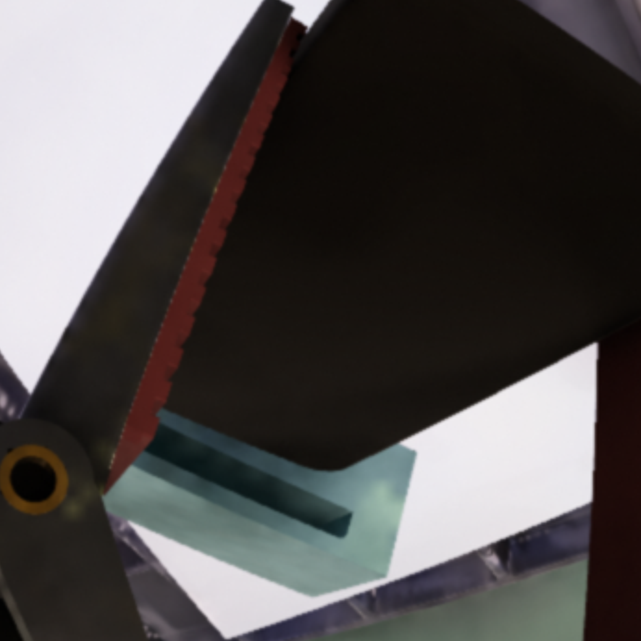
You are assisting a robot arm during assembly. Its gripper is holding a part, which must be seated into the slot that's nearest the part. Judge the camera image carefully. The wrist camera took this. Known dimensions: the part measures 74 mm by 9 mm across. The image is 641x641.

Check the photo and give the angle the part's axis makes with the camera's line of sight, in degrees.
25 degrees
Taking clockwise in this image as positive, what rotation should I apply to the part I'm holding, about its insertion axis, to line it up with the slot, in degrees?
+3°
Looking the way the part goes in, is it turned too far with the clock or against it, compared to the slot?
Against it
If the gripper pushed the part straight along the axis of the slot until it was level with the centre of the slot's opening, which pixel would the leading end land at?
(204, 428)
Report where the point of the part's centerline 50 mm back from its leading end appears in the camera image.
(289, 357)
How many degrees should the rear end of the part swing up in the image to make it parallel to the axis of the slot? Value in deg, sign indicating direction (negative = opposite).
+1
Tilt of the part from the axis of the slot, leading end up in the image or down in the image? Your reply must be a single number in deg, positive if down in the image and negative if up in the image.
-1
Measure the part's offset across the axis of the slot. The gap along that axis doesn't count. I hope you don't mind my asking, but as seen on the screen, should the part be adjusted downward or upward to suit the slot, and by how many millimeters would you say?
Downward, 12 mm
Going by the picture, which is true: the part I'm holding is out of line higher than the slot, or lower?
higher
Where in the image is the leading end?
(216, 417)
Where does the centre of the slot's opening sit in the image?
(238, 477)
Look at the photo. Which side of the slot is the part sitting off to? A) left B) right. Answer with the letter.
A
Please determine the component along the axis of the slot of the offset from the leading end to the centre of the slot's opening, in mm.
11 mm
